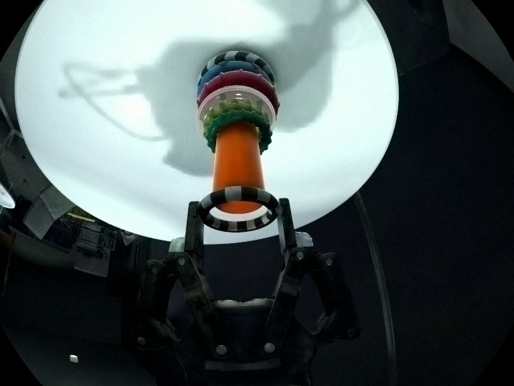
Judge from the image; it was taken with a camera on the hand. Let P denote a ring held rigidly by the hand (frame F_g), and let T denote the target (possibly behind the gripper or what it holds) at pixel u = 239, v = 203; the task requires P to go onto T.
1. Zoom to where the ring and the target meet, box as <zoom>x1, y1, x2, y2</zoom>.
<zoom>170, 140, 290, 260</zoom>
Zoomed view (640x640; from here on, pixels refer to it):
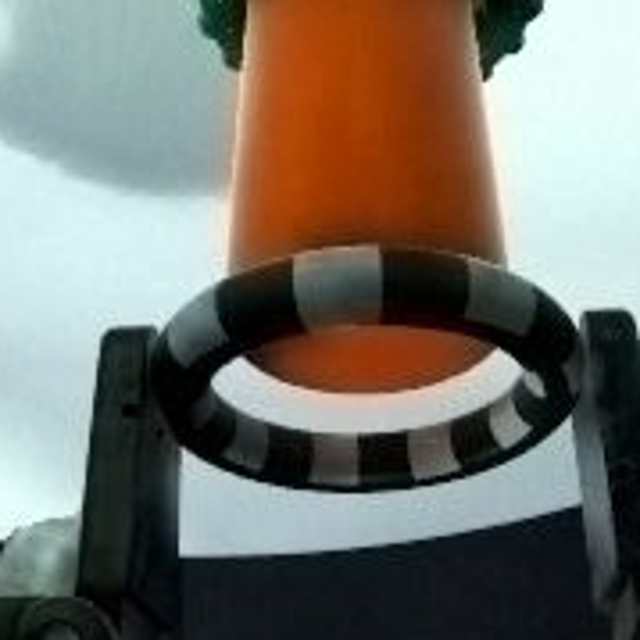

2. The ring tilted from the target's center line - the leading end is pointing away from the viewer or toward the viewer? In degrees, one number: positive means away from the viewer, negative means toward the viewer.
0

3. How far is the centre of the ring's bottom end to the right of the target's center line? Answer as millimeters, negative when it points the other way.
-0.7

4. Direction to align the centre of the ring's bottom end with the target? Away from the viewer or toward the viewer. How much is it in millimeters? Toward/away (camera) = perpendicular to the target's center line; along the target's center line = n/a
toward, 2.9 mm

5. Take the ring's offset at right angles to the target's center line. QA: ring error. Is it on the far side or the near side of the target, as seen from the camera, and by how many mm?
Far side, 2.9 mm

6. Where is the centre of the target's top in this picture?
(369, 339)

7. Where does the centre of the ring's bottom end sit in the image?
(365, 357)

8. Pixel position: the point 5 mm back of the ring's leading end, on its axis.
(367, 389)

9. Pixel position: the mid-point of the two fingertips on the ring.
(364, 320)

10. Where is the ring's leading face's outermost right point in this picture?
(569, 347)

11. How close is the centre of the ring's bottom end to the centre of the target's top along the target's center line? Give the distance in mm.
1.2 mm

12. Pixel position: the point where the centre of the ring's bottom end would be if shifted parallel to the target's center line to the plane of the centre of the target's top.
(365, 349)

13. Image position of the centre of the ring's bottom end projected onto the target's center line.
(370, 347)
